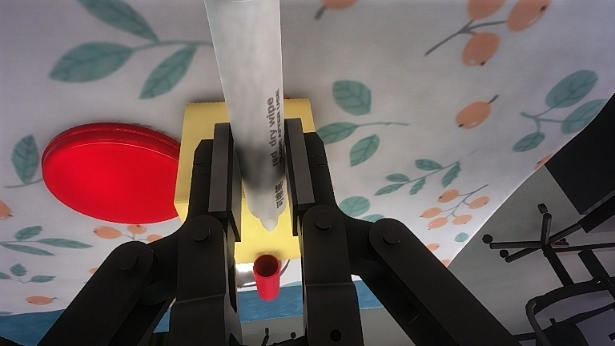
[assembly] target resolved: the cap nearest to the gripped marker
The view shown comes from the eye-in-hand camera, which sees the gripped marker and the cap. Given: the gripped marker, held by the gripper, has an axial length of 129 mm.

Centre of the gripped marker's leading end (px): (270, 229)
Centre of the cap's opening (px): (266, 265)
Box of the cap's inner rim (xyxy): [254, 255, 277, 276]
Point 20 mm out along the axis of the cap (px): (264, 250)
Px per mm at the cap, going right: 1.8
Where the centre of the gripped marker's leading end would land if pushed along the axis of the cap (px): (272, 258)
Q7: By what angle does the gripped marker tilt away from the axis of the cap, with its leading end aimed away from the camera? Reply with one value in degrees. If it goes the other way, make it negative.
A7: 3
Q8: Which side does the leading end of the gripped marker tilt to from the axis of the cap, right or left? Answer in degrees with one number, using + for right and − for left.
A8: 2
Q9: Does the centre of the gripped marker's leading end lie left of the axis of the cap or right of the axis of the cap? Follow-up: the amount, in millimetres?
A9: 3.7 mm right
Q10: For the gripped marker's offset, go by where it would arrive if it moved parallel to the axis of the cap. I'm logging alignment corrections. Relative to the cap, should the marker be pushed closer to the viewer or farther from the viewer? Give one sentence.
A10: It should be pushed closer to the viewer.
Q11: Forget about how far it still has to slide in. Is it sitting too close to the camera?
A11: No
